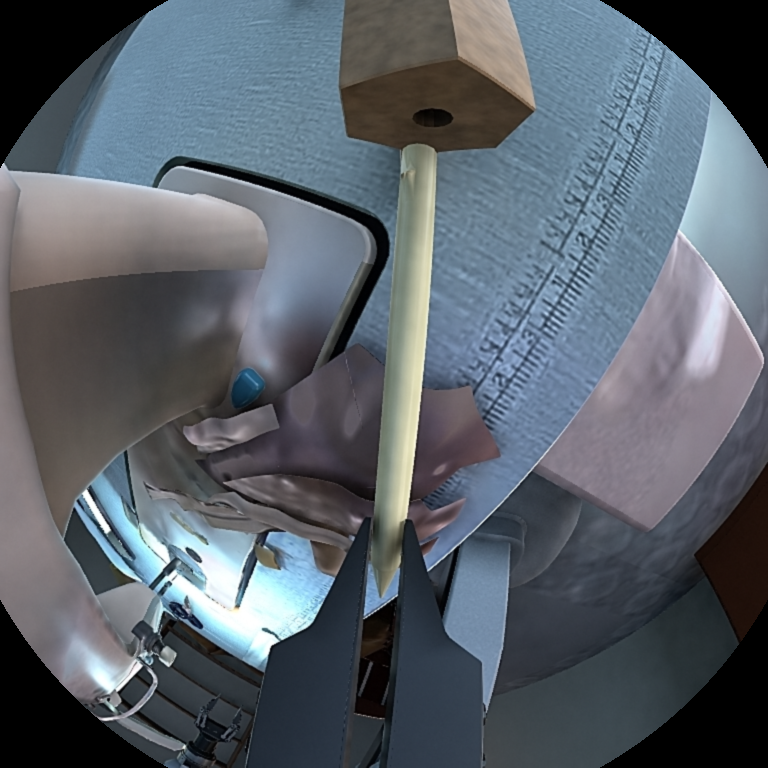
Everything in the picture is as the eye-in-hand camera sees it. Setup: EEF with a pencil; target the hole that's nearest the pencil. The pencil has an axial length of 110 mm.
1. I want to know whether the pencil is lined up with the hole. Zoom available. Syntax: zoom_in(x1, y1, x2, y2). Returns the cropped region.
zoom_in(320, 70, 510, 260)
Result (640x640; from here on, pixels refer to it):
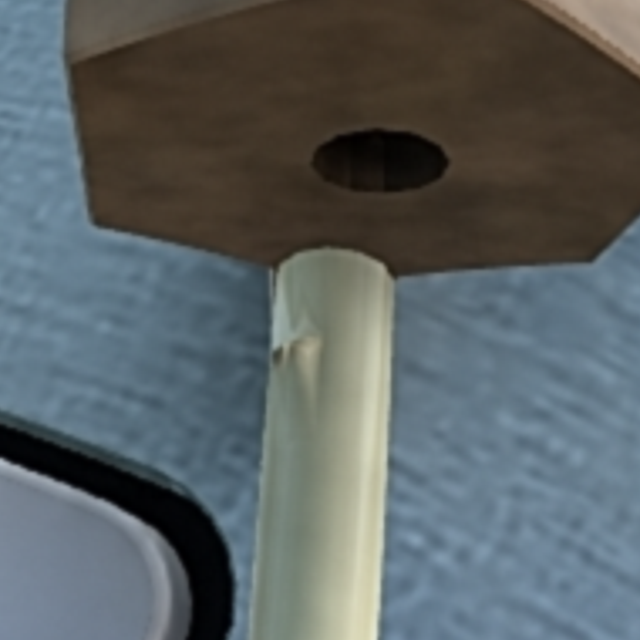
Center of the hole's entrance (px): [380, 162]
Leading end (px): [334, 279]
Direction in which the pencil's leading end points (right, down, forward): [0.08, -0.99, -0.15]
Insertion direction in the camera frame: [-0.01, -0.95, -0.32]
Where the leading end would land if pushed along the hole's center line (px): [330, 176]
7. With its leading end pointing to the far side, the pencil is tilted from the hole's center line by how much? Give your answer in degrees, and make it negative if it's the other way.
10.3
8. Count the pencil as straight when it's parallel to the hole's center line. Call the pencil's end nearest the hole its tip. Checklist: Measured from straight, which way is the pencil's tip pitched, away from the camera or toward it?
The tip is pitched 10.3° away from the camera.
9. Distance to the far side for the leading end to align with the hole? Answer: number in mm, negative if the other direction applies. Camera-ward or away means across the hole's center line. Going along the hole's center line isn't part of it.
-1.9
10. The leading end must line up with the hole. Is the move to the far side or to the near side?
Near side
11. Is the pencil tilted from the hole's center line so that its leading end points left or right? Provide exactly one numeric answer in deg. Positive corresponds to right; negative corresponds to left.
3.3
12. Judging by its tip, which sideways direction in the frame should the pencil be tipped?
Left
